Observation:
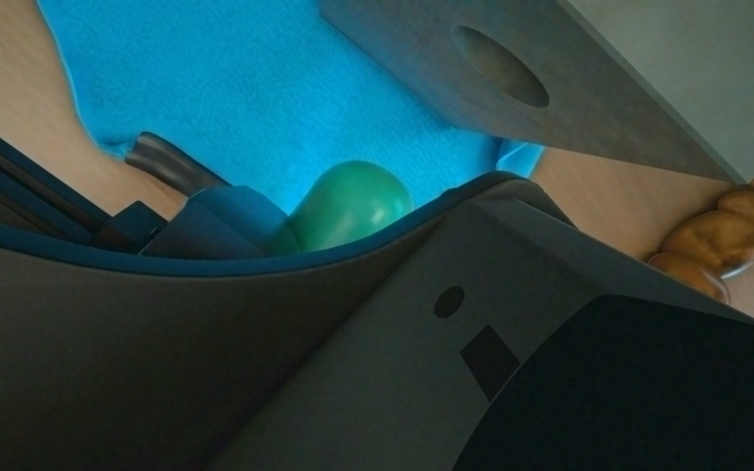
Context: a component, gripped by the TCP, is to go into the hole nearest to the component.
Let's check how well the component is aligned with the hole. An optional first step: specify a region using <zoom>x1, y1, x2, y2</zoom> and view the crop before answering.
<zoom>220, 0, 610, 390</zoom>
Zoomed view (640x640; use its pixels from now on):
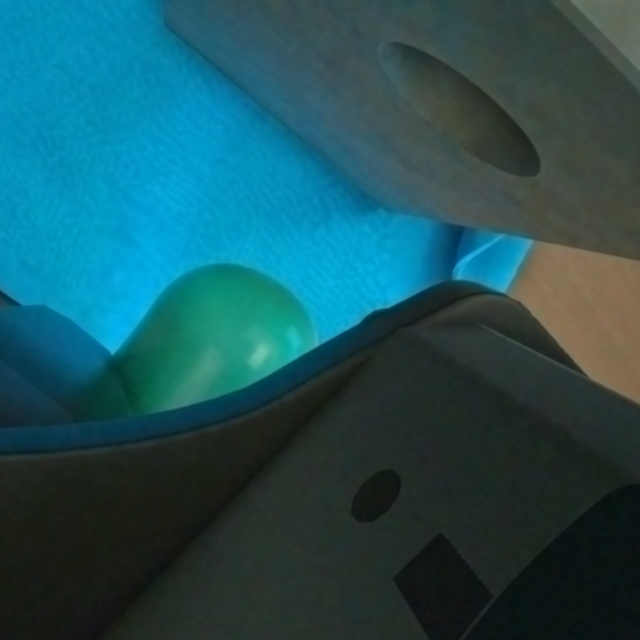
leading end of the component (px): (293, 293)
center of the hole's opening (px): (457, 112)
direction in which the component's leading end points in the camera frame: [0.72, -0.69, -0.10]
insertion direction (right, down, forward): [0.61, -0.78, -0.17]
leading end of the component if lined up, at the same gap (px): (308, 305)
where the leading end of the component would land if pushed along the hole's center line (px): (441, 100)
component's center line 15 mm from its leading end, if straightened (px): (220, 388)
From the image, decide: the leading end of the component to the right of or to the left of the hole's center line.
left
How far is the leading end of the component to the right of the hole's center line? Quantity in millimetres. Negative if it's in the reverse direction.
-2.4
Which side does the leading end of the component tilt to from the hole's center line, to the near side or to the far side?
far side
